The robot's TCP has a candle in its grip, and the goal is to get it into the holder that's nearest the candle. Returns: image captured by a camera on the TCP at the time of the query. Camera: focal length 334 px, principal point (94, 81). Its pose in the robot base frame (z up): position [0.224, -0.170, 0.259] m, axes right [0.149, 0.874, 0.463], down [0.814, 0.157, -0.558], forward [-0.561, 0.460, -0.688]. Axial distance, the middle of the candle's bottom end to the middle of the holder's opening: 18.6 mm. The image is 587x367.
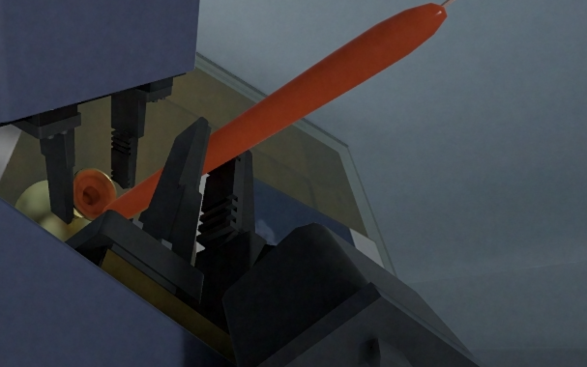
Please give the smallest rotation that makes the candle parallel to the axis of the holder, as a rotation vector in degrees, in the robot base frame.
[-3, 0, 0]
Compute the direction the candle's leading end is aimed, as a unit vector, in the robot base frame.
[0.01, 0.05, -1.00]
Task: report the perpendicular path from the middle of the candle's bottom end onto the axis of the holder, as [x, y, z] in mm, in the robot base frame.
[-19.0, 2.7, 0.0]
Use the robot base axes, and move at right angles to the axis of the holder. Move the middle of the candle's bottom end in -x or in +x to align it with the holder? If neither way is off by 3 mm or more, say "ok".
-x
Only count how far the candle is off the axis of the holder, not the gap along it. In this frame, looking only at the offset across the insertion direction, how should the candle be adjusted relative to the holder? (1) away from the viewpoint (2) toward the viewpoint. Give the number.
1
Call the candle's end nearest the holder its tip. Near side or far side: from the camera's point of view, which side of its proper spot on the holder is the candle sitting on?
Near side
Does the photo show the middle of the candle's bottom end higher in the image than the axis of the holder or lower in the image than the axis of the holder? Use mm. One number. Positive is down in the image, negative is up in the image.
16.0
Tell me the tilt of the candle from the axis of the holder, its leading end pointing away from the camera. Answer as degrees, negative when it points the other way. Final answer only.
2
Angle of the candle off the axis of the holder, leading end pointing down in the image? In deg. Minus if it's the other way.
2
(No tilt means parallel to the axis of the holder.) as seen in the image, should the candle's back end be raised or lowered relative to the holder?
it should be lowered.
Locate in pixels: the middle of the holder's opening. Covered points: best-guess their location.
(94, 193)
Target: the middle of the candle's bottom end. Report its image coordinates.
(110, 216)
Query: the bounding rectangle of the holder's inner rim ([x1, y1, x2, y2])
[73, 170, 115, 218]
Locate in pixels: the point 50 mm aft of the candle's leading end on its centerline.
(159, 185)
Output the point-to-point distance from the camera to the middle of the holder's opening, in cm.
22.7 cm
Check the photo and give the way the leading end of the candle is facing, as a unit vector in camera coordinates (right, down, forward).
[-0.42, 0.57, 0.70]
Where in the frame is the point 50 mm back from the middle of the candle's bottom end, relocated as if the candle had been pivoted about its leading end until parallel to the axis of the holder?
(164, 185)
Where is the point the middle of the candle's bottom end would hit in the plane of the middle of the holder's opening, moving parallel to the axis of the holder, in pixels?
(95, 224)
